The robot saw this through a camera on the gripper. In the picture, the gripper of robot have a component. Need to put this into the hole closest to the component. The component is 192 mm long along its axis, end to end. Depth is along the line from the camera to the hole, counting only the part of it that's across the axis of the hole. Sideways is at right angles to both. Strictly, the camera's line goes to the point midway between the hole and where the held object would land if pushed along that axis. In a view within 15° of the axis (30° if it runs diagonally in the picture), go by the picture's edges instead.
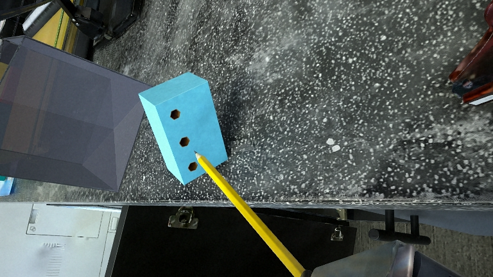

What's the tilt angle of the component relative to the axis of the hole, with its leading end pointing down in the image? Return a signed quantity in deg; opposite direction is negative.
-6

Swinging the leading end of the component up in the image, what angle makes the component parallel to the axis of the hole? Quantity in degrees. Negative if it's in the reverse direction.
-6

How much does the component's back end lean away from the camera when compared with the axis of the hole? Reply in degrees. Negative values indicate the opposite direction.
0

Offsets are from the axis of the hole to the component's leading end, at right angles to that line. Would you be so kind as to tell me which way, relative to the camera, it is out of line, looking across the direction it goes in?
Away from the camera

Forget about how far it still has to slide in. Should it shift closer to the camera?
Yes

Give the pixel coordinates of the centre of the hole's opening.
x=184, y=141

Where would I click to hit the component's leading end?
x=194, y=150

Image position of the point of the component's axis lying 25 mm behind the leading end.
x=207, y=166

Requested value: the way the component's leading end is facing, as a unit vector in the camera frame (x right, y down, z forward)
[-0.52, -0.44, 0.73]

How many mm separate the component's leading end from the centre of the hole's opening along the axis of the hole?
13 mm

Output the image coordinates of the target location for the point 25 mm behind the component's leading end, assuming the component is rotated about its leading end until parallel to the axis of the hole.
x=209, y=163
